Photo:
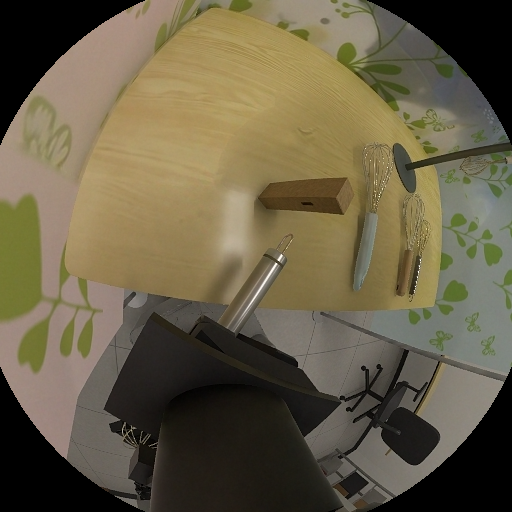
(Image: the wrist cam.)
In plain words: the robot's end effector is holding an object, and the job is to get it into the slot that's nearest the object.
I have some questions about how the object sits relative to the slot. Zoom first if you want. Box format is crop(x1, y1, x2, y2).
crop(240, 180, 340, 280)
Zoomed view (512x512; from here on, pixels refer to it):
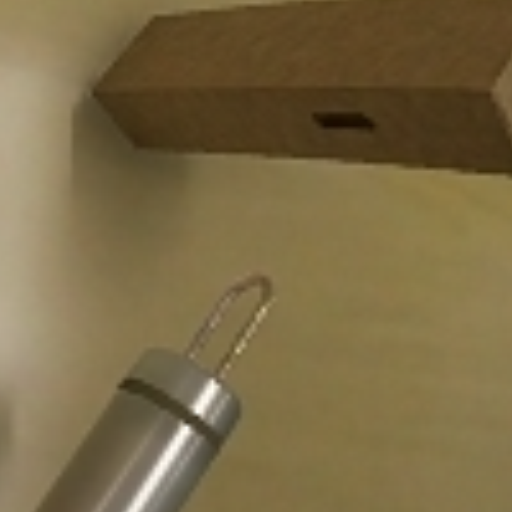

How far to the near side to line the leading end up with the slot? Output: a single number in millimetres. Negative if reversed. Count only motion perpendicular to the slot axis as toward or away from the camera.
6

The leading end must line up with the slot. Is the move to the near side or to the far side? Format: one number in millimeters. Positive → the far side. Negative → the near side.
-6

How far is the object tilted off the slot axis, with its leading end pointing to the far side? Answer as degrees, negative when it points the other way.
-3

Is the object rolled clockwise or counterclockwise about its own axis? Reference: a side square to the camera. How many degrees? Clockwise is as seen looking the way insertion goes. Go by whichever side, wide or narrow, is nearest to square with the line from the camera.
Unclear from this view: somewhere between 53° clockwise and 20° clockwise. A closer look or another angle would help.

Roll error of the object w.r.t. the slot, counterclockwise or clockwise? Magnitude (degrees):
Can't tell exactly from this view: somewhere between 0° and 32° counterclockwise. I'd look again from closer, or from another side.
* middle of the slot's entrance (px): (343, 121)
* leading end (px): (262, 275)
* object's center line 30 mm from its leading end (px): (164, 424)
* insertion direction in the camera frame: [0.58, -0.79, 0.20]
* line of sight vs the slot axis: 57°
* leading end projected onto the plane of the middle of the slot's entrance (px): (348, 149)
